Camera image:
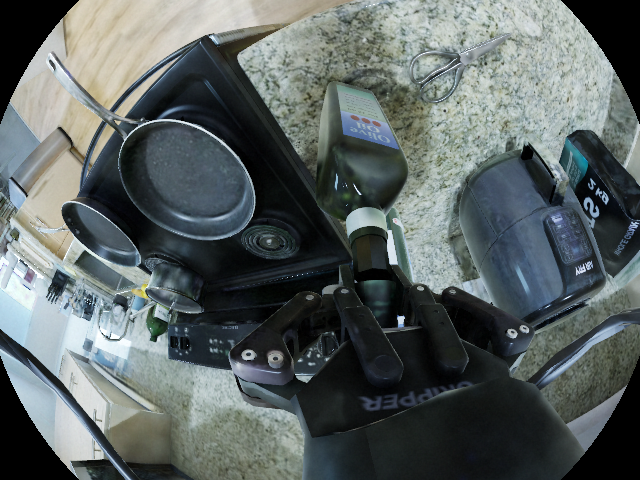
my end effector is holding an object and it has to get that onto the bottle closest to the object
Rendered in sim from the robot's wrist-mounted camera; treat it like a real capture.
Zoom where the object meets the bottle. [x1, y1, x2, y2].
[310, 240, 410, 340]
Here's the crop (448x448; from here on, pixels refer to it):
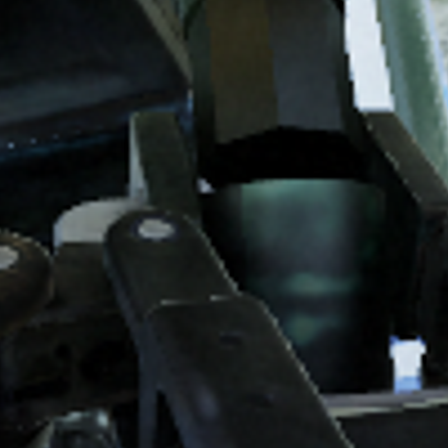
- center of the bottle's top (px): [281, 167]
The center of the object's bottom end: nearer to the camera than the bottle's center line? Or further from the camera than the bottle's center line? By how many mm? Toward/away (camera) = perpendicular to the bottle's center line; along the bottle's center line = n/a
further, 0.3 mm
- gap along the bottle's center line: 5.8 mm
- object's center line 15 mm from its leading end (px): [285, 304]
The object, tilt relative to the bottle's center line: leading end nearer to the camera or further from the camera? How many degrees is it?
nearer, 13 degrees
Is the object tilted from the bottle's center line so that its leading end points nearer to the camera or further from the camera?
nearer
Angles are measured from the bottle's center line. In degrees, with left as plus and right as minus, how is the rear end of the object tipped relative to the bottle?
+2°
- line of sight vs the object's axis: 78 degrees
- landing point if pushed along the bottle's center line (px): [277, 168]
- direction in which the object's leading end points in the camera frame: [0.01, -0.92, 0.40]
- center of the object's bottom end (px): [281, 203]
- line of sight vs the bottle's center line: 63 degrees
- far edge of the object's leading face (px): [284, 222]
